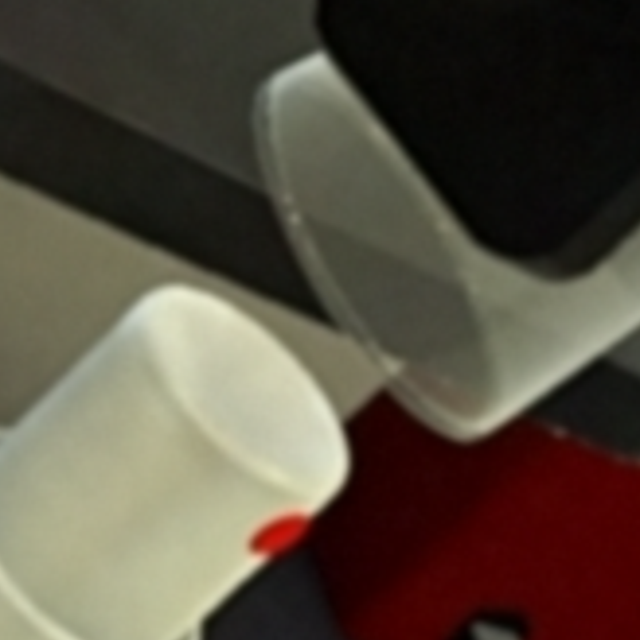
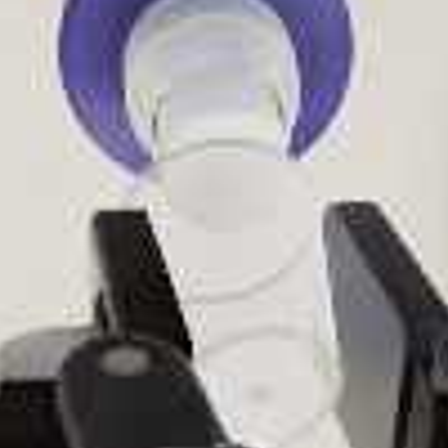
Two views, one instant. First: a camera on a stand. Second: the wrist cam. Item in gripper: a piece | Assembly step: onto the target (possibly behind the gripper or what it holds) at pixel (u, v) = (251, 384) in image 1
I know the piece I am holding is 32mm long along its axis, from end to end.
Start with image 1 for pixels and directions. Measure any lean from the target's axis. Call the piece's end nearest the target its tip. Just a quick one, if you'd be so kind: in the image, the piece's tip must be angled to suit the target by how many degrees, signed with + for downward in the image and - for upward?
+13°
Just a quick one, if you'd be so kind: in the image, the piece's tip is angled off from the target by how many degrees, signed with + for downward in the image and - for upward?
-13°
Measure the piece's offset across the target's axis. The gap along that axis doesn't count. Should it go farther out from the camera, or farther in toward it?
Farther out from the camera, 1.8 mm.
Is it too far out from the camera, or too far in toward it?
Too far in toward the camera, 1.8 mm.
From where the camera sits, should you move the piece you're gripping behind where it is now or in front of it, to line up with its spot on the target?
Behind
